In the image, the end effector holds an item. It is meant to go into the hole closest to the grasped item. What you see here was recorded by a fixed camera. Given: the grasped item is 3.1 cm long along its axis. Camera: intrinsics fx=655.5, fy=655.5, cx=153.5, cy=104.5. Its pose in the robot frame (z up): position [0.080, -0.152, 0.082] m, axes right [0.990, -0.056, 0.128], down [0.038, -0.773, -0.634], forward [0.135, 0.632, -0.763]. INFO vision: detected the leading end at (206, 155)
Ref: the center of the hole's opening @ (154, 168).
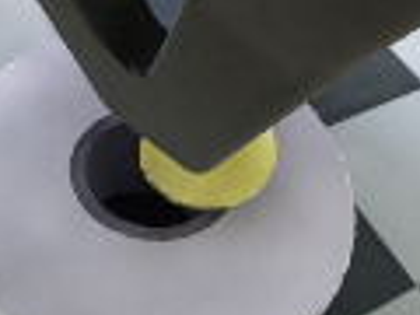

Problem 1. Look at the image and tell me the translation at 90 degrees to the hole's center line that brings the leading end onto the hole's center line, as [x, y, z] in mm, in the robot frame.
[-6.4, -1.2, 0.0]
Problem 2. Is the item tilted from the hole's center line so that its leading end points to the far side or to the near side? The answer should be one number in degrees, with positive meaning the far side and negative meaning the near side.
5
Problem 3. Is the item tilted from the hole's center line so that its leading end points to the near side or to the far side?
far side
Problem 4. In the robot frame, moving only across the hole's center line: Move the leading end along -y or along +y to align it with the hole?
-y
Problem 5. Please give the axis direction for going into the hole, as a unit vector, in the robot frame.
[0.00, 0.00, -1.00]
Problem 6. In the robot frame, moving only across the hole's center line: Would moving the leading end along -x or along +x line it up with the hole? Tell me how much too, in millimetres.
6.4 mm -x
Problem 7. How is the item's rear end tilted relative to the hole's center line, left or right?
left
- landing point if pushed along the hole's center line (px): (204, 162)
